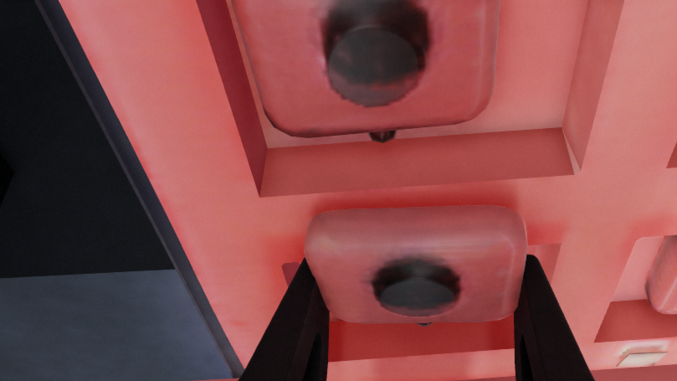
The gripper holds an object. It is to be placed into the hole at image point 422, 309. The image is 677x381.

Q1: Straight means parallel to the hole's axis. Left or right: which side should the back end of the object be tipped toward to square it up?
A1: Right
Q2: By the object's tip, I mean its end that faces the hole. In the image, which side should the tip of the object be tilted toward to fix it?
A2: Left
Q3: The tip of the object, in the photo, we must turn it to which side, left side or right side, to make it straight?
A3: left
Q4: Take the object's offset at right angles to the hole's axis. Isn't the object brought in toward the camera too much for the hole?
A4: Yes
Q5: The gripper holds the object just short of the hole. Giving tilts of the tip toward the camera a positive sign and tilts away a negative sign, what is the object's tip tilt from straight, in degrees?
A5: +5°
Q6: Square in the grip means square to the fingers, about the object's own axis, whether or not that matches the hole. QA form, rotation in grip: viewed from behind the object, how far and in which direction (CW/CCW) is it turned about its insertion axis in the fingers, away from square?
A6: 3° CCW
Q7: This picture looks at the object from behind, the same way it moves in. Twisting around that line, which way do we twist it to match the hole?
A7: Clockwise.
